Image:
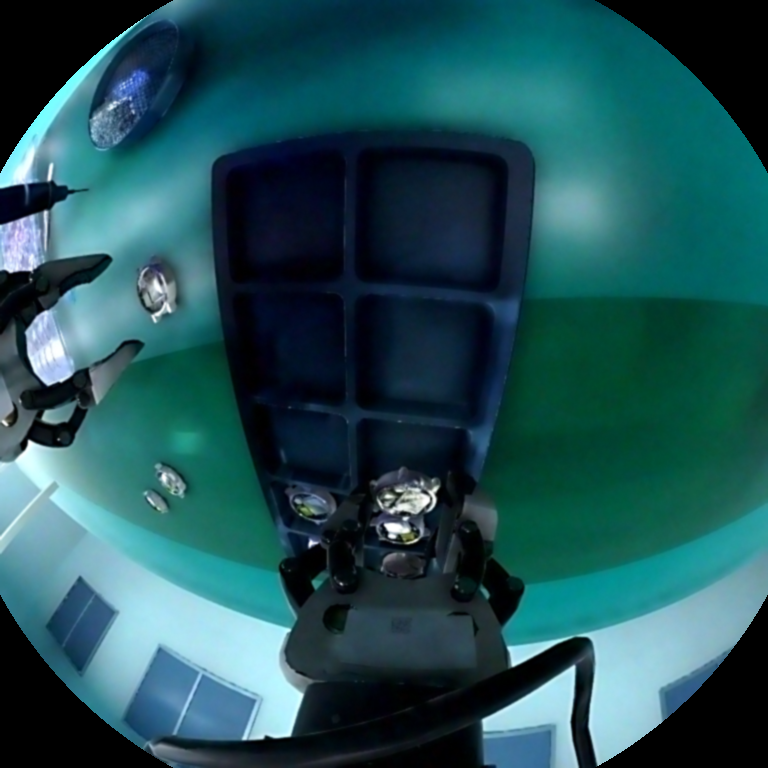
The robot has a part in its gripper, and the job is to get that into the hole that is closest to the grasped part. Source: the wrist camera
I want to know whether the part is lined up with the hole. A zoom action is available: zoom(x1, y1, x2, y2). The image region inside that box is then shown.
zoom(280, 360, 520, 600)
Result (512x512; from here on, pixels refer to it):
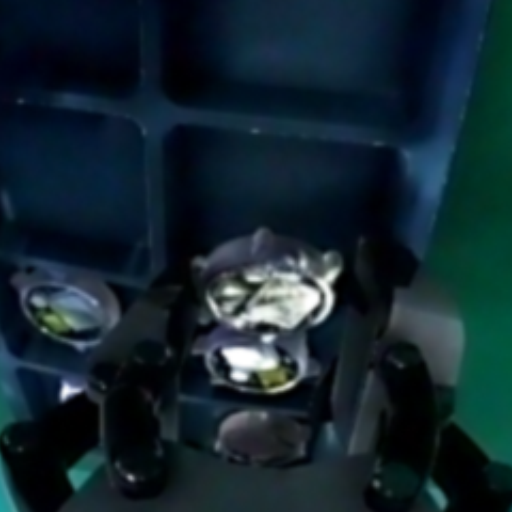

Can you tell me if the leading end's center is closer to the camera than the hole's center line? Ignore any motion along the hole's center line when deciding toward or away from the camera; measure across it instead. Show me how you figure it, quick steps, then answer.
Leading end at [267, 273], hole at [276, 225]
Gap along the axis ≈ 8.6 mm
Pushed straight in, it lands at [271, 252]
Its miss has a component of 27.0 px farther from the camera
Scale that way ≈ 2.51 px/mm
Offset = 27.0 / 2.51 = 10.8 mm
So: no

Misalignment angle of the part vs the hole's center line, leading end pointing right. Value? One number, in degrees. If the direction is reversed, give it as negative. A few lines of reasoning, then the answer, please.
Leading end at [267, 273]
10 mm back along its center line: [265, 302]
If it were straight, that would be at [263, 300]
The difference has a component of 2.5 px right
At about 3.74 px/mm, that's 2.5 / 3.74 = 0.7 mm
Its rear end leans asin(0.7 / 10) = 4° that way, so its leading end points left
So: -4

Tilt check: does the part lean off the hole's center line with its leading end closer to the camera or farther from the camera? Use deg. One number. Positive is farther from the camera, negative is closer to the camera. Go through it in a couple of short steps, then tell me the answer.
If it were straight, the part would be seen about 47° from end-on
It's seen about 52° from end-on
Its rear end leans 52 - 47 = 5° farther from the camera, so its leading end points closer to the camera
So: -5
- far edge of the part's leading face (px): [262, 309]
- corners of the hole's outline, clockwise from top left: [163, 121], [410, 148], [369, 307], [168, 283]
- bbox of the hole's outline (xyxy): [163, 121, 410, 307]
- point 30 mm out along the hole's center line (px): [264, 307]
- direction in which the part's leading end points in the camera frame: [0.10, -0.54, 0.84]
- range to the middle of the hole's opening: 18.1 cm
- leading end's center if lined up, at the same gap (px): [273, 247]
